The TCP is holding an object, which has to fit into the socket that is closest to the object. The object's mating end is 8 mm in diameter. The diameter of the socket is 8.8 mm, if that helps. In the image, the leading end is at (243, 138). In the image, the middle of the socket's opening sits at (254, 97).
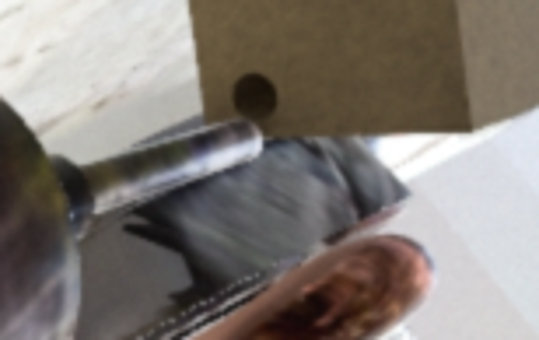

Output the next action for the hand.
Tilt the object's tail end 5.2° away from the camera, pivoting on its leading end. Shift the object 6.7 mm up in the image and 4.3 mm toward the camera. Then guide it straight in.
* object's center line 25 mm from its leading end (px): (170, 162)
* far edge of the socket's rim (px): (233, 103)
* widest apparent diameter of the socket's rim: 49 px
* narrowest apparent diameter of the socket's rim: 44 px
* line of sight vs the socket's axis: 32.7°
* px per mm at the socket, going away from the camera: 5.0
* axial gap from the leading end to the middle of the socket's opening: 0.8 mm
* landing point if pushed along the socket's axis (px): (246, 138)
